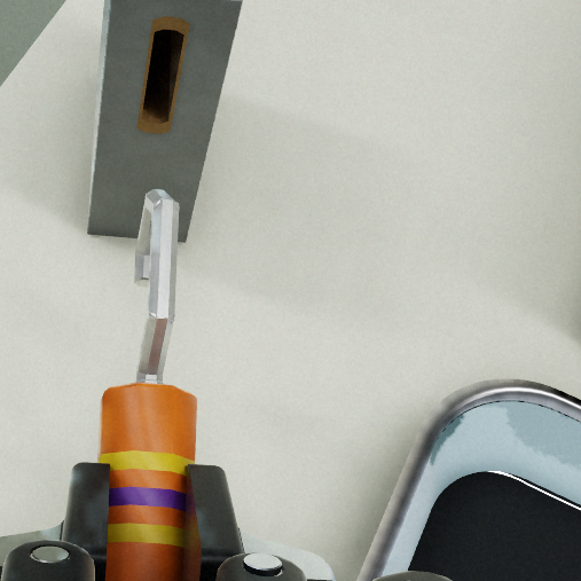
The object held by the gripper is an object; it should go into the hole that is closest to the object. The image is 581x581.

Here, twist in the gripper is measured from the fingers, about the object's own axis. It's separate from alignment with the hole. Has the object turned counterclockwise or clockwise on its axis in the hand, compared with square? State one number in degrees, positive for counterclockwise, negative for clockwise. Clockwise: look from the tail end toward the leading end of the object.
-5.7
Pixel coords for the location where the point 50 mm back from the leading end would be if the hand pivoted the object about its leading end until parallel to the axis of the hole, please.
(149, 438)
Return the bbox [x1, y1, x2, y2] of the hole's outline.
[140, 28, 184, 124]
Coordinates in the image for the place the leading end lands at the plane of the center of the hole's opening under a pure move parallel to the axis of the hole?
(161, 77)
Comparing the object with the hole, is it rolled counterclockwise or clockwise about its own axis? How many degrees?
clockwise, 3.2 degrees
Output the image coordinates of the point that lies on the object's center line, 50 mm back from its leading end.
(145, 459)
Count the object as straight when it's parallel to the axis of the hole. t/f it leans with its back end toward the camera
false
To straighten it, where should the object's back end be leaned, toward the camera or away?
It should be leaned toward the camera.
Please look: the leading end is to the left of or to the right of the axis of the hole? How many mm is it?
0 mm
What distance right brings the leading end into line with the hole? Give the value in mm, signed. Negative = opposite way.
0
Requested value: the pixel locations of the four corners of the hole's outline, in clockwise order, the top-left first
(154, 28), (184, 31), (168, 124), (140, 121)
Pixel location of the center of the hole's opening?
(161, 78)
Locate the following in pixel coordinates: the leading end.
(158, 189)
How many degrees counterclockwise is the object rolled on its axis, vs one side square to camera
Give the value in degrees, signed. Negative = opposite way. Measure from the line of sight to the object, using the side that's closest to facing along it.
-8.2
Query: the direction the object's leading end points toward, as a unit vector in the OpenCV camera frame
[0.05, -0.97, 0.24]
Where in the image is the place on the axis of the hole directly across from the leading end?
(158, 191)
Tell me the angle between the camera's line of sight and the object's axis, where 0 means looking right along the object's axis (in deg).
64.9 degrees
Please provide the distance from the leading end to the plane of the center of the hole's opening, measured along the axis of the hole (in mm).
27 mm
